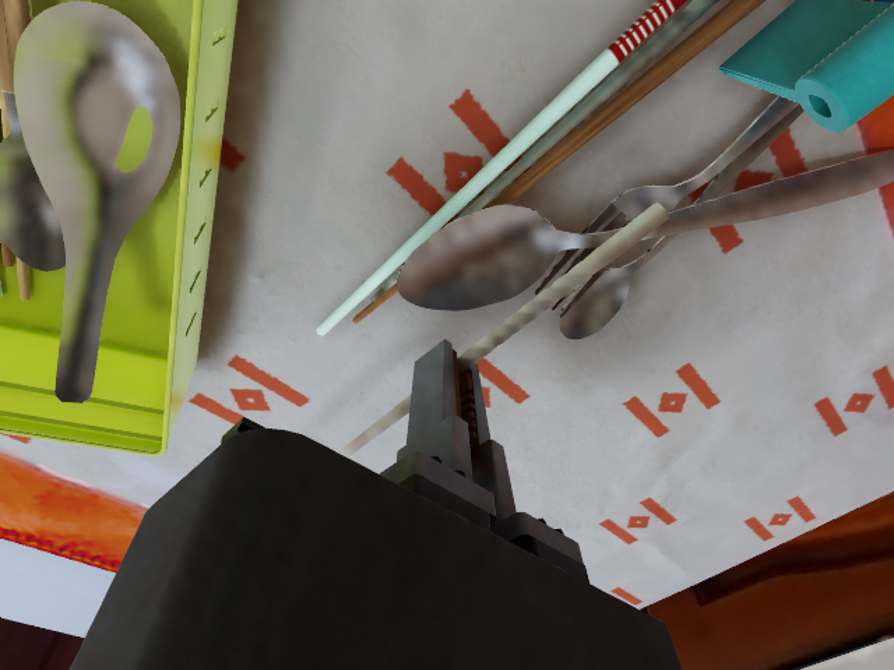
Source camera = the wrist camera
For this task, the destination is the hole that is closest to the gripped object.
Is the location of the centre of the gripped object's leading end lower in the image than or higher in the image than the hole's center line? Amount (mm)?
higher, 4 mm

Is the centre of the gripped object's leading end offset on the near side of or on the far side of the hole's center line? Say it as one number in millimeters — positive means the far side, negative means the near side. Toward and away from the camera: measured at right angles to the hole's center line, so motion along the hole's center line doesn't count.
-7

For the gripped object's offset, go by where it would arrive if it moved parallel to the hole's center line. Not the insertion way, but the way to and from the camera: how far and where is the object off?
7 mm too close to the camera

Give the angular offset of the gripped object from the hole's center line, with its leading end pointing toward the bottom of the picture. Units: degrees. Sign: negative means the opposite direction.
1

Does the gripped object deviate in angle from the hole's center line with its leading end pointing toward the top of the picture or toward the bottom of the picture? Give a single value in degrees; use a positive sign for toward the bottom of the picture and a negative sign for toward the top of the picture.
1

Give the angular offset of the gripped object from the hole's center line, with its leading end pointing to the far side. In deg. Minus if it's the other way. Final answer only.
0

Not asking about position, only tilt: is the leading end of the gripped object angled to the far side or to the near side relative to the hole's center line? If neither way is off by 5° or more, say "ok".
ok
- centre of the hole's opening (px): (819, 106)
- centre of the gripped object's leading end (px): (664, 209)
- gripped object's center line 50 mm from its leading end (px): (528, 312)
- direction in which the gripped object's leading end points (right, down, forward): [0.72, -0.58, -0.37]
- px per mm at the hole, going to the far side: 1.7
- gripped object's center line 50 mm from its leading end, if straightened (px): (529, 314)
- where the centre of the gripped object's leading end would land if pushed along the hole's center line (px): (820, 87)
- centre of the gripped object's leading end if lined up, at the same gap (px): (670, 220)
